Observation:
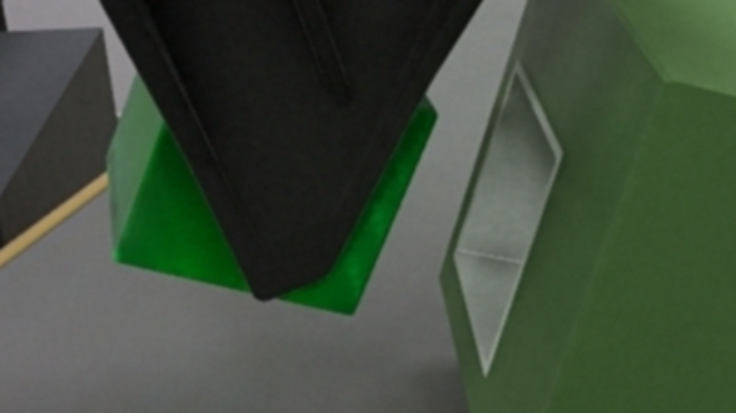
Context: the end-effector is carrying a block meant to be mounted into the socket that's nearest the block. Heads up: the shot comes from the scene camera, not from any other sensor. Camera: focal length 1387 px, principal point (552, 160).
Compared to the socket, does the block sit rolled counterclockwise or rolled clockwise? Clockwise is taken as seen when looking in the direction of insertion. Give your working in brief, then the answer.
Across its leading end, its midline runs from (333, 262) to (412, 70)
Matched to the socket, that would run from (333, 260) to (413, 72)
So it's rolled about 2° counterclockwise
So: Counterclockwise

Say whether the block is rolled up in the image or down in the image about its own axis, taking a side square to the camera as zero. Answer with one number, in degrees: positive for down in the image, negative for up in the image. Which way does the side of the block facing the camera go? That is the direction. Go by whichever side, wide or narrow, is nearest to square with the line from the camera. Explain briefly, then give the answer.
Across its leading end, its midline runs from (333, 262) to (412, 70)
Square to the camera, that would run from (342, 273) to (402, 63)
So it's rolled about 20° down in the image
So: +20

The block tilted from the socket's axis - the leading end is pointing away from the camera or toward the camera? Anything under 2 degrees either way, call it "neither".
Away

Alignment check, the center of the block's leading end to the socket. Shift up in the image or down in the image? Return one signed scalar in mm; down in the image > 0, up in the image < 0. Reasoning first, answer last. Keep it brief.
Leading end at (372, 168), socket at (502, 209)
Gap along the axis ≈ 23.3 mm
Pushed straight in, it lands at (501, 195)
Its miss has a component of 13.5 px up in the image
Scale that way ≈ 5.71 px/mm
Offset = 13.5 / 5.71 = 2.4 mm
So: +2.4

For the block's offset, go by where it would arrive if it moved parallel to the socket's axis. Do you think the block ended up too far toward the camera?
No

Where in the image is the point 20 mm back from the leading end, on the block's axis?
(260, 137)

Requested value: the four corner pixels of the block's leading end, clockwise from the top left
(388, 32), (440, 114), (354, 318), (315, 213)

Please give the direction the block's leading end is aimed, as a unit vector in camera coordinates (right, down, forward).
[0.87, 0.26, 0.43]

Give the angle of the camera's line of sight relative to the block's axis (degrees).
72

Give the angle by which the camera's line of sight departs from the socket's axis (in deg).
75

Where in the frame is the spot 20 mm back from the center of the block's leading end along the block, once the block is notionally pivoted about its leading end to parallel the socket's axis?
(256, 143)
